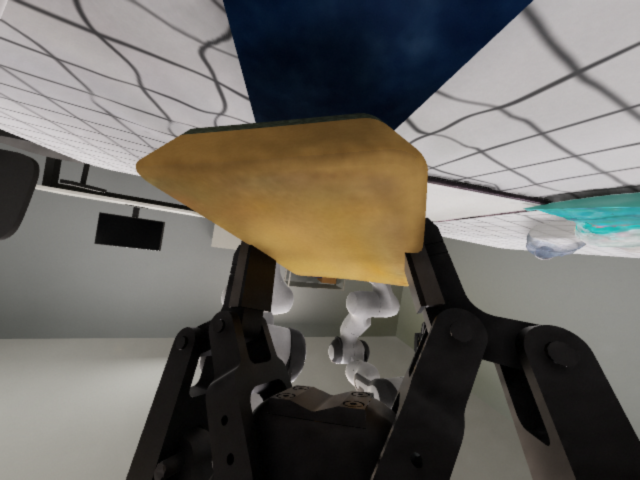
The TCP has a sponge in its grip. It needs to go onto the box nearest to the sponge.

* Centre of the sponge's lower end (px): (321, 203)
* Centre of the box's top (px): (316, 137)
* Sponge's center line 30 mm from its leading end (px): (310, 257)
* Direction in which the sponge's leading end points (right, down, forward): [0.17, -0.91, 0.38]
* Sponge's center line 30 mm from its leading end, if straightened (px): (312, 260)
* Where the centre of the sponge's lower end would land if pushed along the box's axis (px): (328, 153)
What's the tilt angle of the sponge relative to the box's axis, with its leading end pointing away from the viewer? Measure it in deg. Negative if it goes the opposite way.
22
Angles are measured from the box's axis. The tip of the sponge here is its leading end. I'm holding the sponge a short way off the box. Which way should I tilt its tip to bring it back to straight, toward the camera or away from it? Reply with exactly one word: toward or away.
toward
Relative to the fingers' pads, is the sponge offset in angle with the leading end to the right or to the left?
Right
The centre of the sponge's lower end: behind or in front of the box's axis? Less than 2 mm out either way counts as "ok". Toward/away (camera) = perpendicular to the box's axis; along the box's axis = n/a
Behind
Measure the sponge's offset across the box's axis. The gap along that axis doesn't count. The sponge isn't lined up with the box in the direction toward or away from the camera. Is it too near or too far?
Too far
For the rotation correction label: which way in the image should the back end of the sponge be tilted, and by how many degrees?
Right, 3°
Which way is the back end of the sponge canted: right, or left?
It's canted left.
